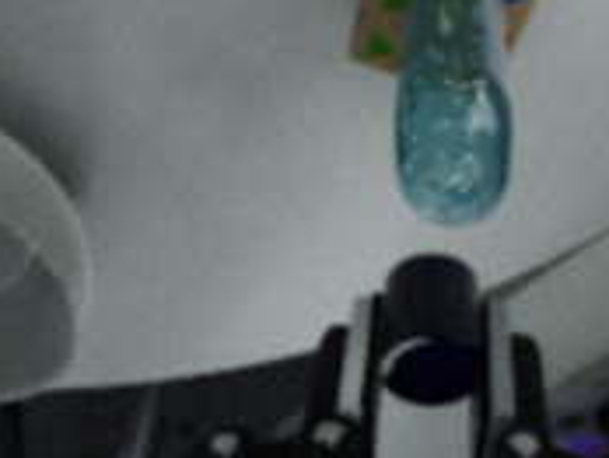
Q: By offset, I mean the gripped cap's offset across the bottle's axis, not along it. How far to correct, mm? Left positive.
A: -4.2 mm

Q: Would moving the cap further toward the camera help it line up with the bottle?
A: Yes
